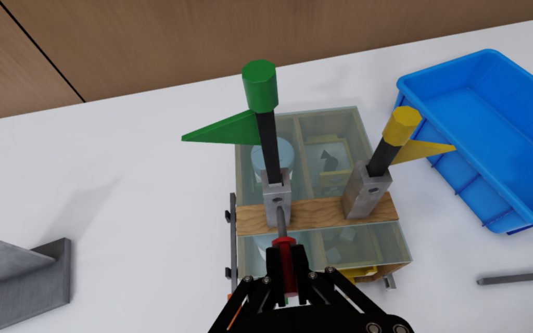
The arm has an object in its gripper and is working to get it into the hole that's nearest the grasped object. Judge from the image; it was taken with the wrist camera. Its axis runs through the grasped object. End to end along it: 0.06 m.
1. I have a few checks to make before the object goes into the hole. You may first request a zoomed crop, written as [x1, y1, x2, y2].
[230, 160, 330, 260]
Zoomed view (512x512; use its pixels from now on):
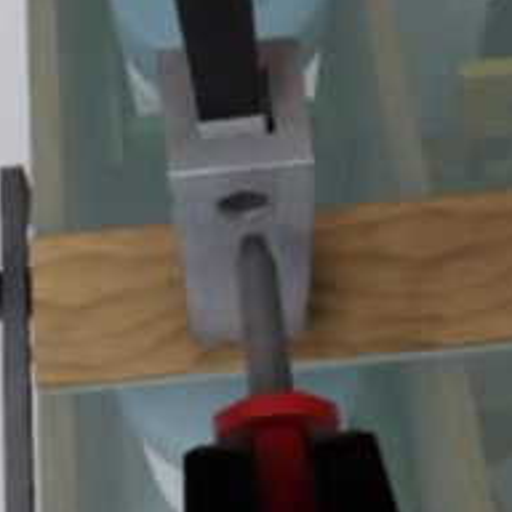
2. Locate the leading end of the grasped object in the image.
(252, 237)
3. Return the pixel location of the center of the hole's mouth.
(243, 205)
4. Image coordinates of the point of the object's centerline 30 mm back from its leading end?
(277, 440)
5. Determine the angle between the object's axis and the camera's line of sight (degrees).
60 degrees
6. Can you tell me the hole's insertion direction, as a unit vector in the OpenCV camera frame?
[-0.08, -0.84, 0.53]
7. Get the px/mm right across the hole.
7.1
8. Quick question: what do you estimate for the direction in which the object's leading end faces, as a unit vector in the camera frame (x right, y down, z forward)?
[-0.08, -0.77, 0.63]
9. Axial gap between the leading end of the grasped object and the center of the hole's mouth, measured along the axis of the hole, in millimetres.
3.3 mm
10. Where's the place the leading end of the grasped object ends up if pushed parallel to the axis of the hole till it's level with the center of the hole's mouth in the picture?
(249, 217)
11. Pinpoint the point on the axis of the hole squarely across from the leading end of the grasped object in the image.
(245, 226)
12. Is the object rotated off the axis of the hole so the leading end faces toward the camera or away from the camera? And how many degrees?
away, 7 degrees
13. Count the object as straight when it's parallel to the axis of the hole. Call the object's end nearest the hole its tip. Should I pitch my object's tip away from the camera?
No.
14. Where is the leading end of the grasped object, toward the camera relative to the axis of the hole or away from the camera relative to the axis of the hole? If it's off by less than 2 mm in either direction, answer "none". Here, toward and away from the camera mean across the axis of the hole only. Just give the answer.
away
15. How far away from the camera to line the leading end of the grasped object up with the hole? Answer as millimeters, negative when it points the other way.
-4.1
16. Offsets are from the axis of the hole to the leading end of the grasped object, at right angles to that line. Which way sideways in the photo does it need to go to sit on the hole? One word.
left
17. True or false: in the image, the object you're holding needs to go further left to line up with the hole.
True
